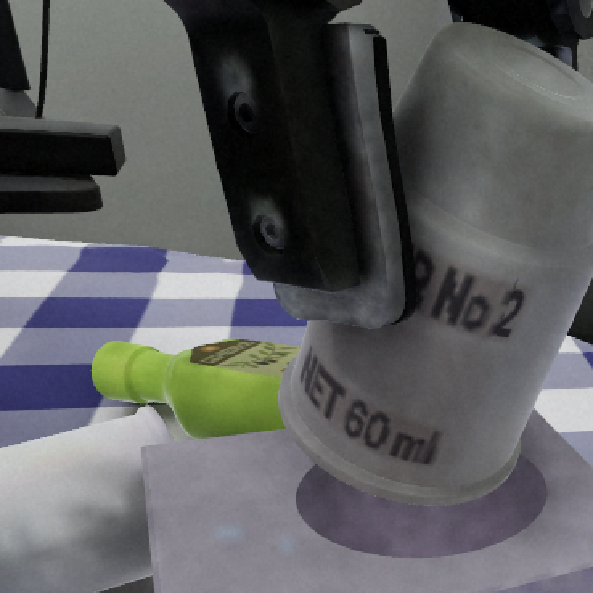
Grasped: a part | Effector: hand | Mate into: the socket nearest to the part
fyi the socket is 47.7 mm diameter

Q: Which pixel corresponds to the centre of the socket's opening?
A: [427, 487]
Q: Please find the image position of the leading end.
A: [406, 419]
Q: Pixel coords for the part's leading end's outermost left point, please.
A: [278, 393]
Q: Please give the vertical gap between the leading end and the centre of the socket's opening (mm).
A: 12.6
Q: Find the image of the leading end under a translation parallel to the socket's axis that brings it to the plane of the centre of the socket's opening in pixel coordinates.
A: [408, 474]
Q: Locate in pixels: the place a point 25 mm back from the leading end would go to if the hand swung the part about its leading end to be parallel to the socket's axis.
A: [401, 294]
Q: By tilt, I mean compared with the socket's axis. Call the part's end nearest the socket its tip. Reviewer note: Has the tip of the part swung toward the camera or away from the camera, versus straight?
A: The tip has swung 15.8° away from the camera.
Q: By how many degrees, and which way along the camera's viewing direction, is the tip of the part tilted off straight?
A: 15.8° away from the camera
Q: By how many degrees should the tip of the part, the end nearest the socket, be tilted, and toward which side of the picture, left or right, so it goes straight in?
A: 16.7° to the right
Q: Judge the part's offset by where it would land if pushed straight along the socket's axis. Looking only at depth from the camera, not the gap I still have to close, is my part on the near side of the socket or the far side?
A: It's on the far side.
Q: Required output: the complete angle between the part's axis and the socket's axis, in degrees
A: 22.8
